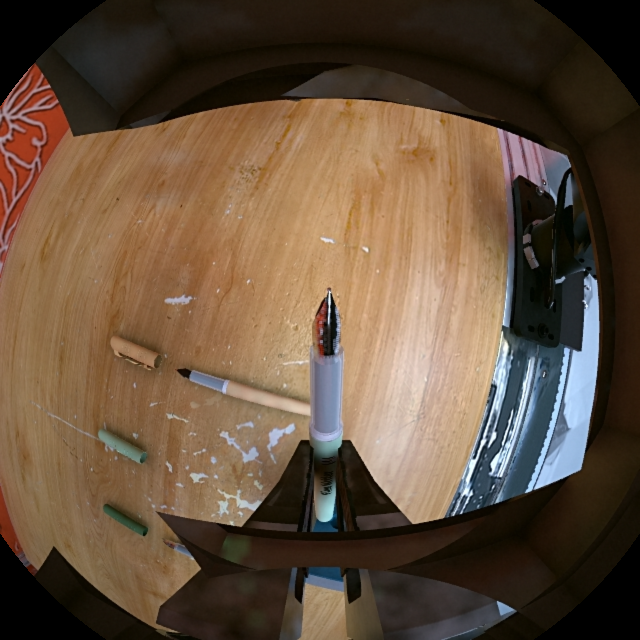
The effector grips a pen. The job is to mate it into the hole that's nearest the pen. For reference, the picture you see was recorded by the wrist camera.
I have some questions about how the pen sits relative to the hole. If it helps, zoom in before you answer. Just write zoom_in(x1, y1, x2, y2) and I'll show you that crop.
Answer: zoom_in(280, 460, 380, 560)
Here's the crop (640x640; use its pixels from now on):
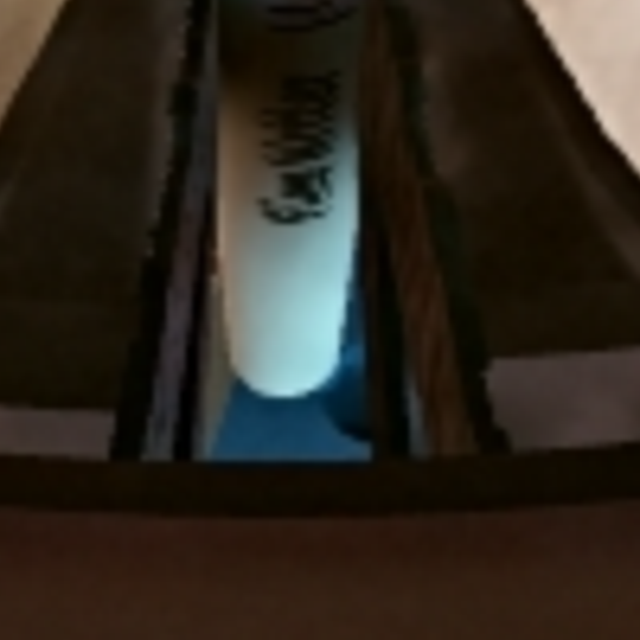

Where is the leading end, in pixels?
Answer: (283, 354)

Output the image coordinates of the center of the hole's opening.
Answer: (380, 392)

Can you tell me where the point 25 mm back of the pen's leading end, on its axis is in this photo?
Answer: (286, 238)

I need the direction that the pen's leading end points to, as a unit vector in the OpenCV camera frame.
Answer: [0.01, 0.90, 0.43]

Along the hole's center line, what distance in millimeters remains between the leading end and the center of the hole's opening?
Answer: 4.4 mm

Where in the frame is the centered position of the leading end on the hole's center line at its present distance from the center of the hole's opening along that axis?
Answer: (386, 376)

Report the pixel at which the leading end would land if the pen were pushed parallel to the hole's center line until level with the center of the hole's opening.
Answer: (280, 371)

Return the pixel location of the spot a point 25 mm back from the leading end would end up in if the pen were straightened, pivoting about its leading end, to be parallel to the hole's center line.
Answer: (305, 242)

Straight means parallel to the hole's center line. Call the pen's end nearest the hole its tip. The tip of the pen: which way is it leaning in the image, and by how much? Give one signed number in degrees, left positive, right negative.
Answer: -3°

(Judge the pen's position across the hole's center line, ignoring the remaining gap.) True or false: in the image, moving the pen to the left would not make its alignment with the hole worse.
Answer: False

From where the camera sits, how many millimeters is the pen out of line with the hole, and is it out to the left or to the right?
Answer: 9.1 mm, to the left
